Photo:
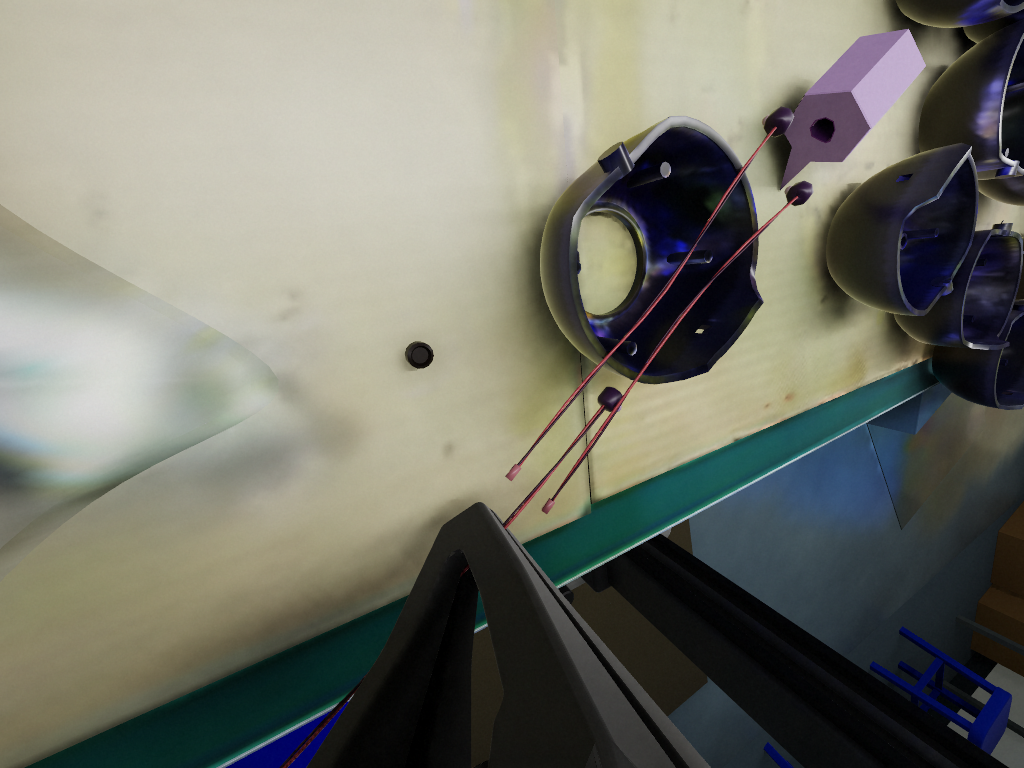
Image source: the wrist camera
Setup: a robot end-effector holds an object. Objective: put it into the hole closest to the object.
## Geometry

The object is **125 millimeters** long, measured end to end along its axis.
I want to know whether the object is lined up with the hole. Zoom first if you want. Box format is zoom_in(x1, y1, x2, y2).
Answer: zoom_in(370, 0, 920, 550)
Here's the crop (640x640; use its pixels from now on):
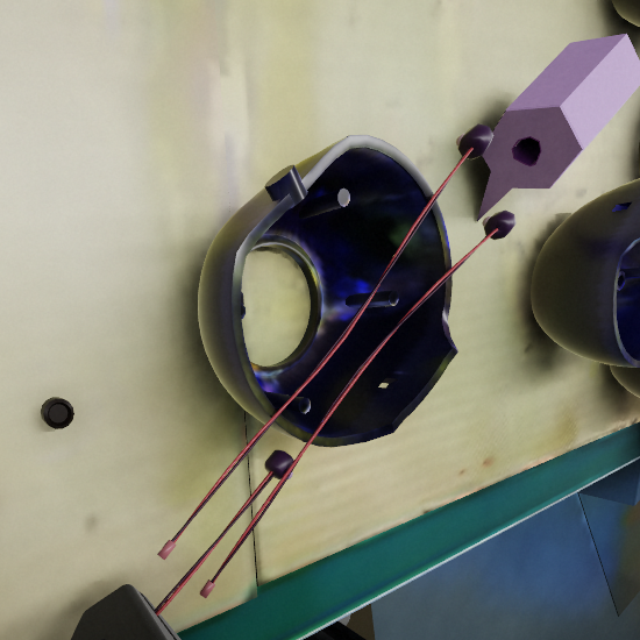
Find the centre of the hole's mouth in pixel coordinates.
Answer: [527, 150]
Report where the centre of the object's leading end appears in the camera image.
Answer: [287, 457]
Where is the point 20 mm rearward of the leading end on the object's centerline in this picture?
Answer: [231, 520]
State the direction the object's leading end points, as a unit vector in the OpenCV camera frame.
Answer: [0.67, -0.71, 0.18]
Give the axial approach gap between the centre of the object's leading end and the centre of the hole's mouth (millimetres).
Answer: 122.5
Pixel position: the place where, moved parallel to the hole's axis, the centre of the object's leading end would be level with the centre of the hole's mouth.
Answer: [561, 150]
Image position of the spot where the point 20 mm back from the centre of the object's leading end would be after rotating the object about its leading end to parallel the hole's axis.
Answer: [231, 519]
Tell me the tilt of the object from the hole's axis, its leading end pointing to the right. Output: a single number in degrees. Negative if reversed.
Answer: -1
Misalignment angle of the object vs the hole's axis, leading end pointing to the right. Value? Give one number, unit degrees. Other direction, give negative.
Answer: -1
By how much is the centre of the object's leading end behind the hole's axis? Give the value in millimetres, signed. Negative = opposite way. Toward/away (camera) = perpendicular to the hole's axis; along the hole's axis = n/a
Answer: -4.8
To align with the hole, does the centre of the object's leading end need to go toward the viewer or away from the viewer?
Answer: away
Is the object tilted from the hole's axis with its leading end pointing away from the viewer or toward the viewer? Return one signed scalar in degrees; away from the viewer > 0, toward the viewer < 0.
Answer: -1
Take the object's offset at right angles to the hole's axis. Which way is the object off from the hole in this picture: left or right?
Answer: right
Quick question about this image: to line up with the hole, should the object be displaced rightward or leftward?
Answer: It should be displaced leftward.
